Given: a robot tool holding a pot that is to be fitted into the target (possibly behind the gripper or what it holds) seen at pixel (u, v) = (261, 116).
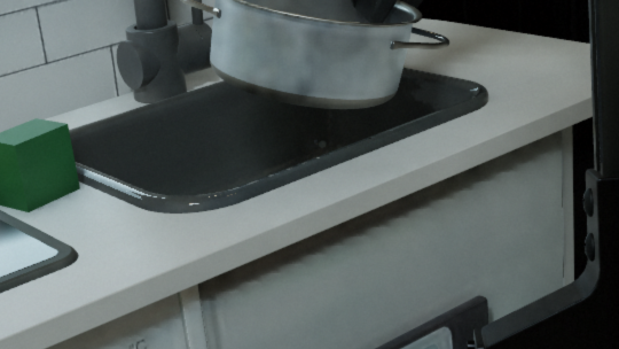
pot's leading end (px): (301, 85)
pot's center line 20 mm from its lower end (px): (307, 52)
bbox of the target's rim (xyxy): [31, 52, 494, 206]
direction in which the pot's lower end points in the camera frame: [-0.15, 0.92, 0.38]
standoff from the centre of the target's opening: 20 mm
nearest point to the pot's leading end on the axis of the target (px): (257, 84)
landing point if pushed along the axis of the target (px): (305, 118)
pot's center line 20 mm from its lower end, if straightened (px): (298, 52)
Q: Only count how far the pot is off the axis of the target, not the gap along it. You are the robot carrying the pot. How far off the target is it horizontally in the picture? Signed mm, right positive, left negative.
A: +26 mm
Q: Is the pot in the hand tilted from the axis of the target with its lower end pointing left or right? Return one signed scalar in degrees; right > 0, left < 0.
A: -15
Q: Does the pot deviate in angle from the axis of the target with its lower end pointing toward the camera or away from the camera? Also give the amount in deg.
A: 1° toward
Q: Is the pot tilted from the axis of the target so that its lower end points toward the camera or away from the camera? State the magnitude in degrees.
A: 1° toward
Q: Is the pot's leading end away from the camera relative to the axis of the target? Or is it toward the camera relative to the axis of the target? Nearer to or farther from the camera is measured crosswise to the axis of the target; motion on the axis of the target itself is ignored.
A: toward
